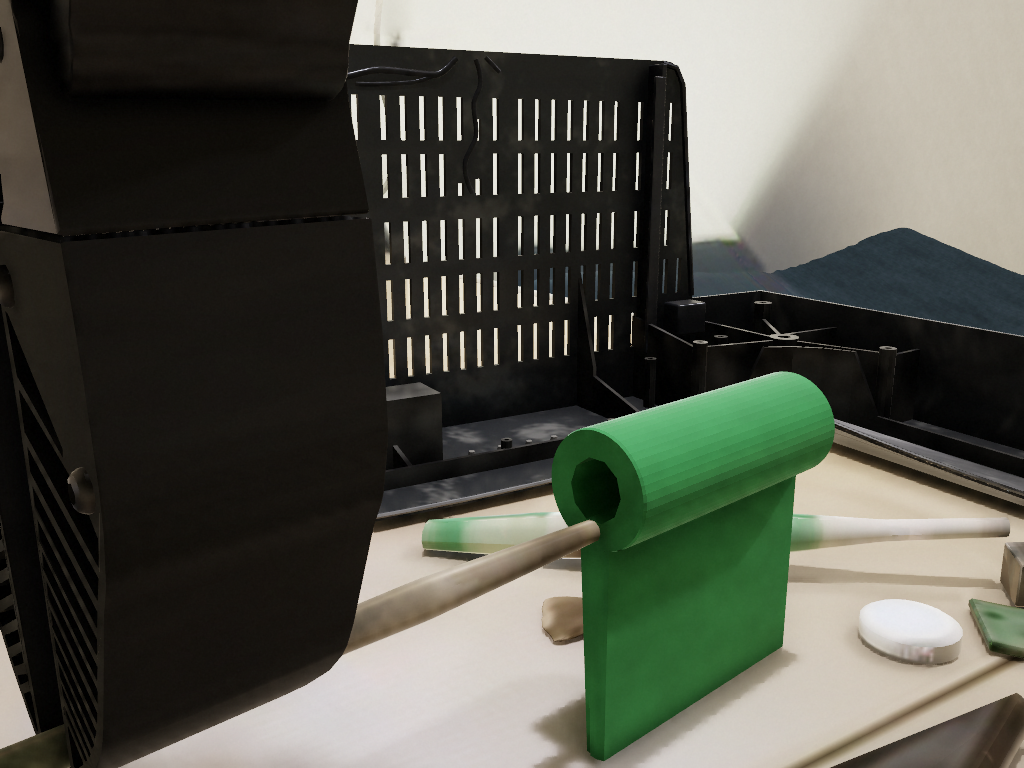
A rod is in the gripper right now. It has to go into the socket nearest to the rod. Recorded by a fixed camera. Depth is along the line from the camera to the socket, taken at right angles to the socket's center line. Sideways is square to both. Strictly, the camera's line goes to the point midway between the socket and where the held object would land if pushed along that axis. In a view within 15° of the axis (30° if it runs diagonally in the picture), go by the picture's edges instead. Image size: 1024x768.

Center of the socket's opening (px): [595, 490]
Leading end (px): [591, 531]
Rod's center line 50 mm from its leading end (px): [345, 631]
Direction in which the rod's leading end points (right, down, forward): [0.74, -0.17, 0.65]
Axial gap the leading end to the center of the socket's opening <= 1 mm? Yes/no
Yes
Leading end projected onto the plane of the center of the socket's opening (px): [593, 530]
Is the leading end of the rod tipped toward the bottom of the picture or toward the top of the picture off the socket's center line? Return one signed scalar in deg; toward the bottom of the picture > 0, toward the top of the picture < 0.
0
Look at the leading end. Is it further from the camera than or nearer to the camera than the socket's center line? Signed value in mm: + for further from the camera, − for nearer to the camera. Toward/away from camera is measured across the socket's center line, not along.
3.9
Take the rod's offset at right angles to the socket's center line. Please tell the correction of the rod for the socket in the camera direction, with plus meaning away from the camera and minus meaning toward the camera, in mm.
-3.9 mm
